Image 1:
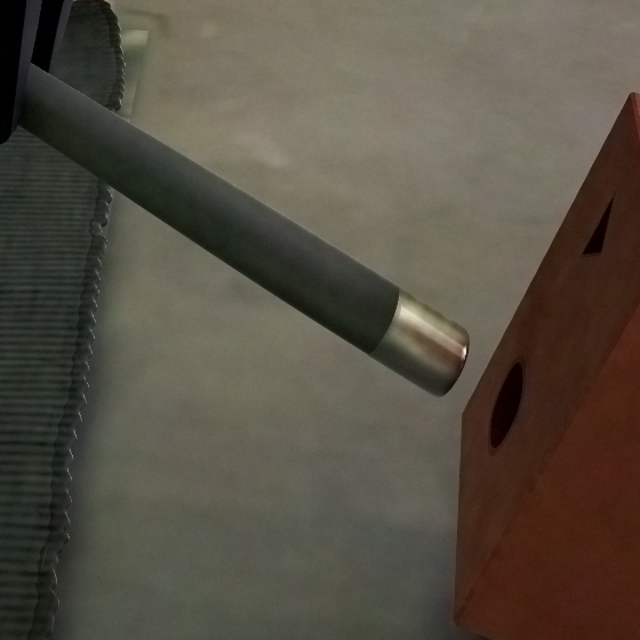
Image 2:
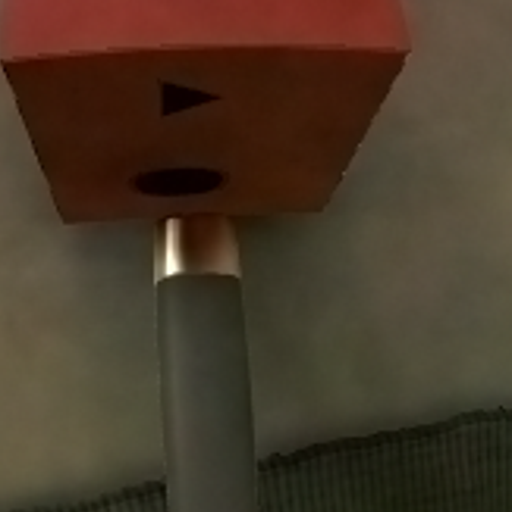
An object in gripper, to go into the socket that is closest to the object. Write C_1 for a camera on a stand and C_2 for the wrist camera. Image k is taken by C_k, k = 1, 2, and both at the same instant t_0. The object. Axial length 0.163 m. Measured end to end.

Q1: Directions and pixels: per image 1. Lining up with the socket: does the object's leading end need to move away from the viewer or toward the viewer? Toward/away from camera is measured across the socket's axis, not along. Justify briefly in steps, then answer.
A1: Image 1: leading end at (454, 364), socket at (506, 405)
Image 2: leading end at (193, 223), socket at (178, 182)
Let g be the gap along the axis, d the offset away from image 1's camera, and s the offset downward in image 1
s ≈ -2.8 mm
In image 1 it looks 9.1 mm out along the axis: 0.98 g + 0.22 d = 9.1
In image 2 it looks 2.2 mm across the axis (right is positive): -0.9 d + 0.43 s = 2.2
Solving: g = 10.1 mm, d = -3.8 mm
Final answer: away

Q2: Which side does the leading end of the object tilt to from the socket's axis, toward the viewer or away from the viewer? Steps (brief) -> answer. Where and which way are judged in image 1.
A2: If it were straight, the object would be seen about 80° from end-on
It's seen about 76° from end-on
Its rear end leans 80 - 76 = 4° toward the viewer, so its leading end points away from the viewer
Final answer: away

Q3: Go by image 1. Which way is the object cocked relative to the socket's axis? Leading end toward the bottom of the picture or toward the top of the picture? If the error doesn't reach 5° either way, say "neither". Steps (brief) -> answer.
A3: Leading end at (454, 364)
50 mm back along its center line: (154, 193)
If it were straight, that would be at (133, 237)
The difference has a component of 47.7 px toward the top of the picture
At about 7.03 px/mm, that's 47.7 / 7.03 = 6.8 mm
Its rear end leans asin(6.8 / 50) = 8° that way, so its leading end points toward the bottom of the picture
Final answer: down
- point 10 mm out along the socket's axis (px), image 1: (444, 380)
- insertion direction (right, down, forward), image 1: [0.93, 0.37, 0.08]
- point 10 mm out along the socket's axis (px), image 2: (182, 231)
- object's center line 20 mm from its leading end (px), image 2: (200, 325)
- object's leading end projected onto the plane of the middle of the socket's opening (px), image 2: (190, 172)
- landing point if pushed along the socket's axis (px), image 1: (518, 389)
